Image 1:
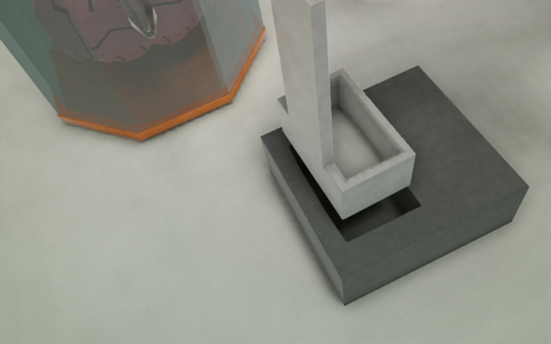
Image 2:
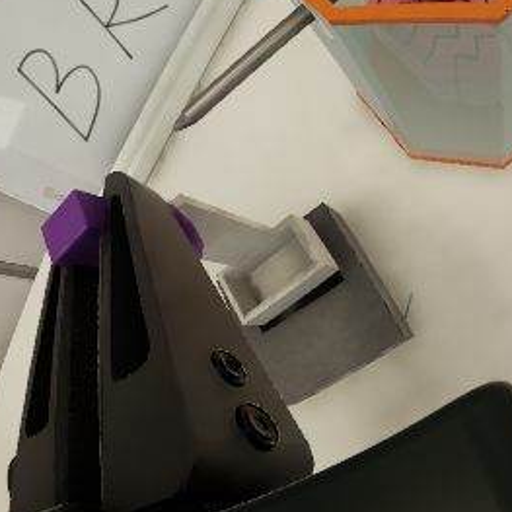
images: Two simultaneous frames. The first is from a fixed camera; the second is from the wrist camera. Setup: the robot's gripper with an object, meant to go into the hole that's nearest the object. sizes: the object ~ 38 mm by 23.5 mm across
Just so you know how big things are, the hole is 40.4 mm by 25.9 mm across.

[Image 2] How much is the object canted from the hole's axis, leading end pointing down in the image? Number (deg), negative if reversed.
-1
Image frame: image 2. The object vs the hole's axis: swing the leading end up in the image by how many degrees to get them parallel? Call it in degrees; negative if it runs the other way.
-1
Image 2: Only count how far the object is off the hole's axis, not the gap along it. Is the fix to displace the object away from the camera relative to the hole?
Yes
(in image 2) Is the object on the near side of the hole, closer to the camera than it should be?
Yes
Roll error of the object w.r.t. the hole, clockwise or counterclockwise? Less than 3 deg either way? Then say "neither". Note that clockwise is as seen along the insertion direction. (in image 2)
neither
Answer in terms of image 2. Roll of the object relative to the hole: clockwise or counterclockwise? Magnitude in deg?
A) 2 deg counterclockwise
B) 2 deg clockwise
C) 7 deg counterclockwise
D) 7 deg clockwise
A
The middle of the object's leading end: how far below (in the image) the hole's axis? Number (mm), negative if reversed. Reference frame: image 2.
-3
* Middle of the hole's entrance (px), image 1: (350, 174)
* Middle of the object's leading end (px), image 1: (343, 156)
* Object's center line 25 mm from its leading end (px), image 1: (342, 103)
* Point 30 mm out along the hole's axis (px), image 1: (347, 114)
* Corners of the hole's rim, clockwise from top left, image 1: (286, 146), (354, 115), (421, 205), (344, 243)
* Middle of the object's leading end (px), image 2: (285, 274)
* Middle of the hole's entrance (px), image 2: (287, 281)
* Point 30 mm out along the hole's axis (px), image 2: (251, 273)
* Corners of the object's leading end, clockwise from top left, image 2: (237, 278), (308, 220), (340, 268), (263, 325)
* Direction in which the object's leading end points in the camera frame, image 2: [0.60, 0.18, 0.78]
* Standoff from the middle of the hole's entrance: 7 mm
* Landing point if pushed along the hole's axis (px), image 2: (292, 275)
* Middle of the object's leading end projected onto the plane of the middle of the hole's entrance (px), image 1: (343, 168)
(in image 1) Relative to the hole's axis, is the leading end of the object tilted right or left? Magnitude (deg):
1 deg left
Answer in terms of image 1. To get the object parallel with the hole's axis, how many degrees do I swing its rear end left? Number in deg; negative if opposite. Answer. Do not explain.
1
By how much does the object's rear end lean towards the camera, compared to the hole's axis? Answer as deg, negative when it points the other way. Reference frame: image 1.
0
